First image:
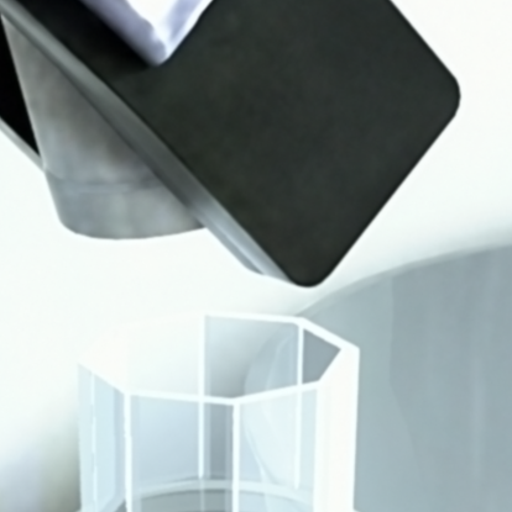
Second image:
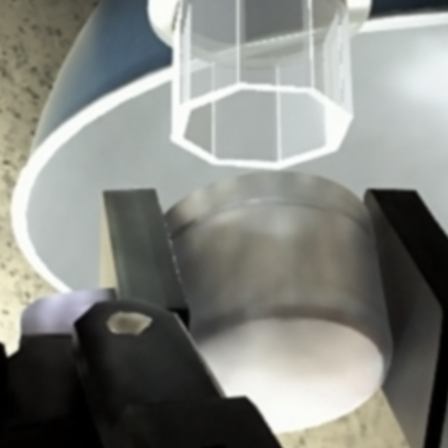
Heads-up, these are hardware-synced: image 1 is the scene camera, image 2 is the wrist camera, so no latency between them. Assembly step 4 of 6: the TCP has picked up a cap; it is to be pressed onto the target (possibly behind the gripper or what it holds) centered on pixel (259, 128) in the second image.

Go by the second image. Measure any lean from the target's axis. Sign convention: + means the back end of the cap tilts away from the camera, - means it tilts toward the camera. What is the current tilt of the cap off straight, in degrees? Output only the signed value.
-16

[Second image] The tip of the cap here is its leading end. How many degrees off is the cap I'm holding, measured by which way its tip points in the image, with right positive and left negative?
-6°

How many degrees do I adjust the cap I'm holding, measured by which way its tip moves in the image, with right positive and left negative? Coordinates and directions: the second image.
6°

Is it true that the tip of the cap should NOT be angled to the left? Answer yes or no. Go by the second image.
yes
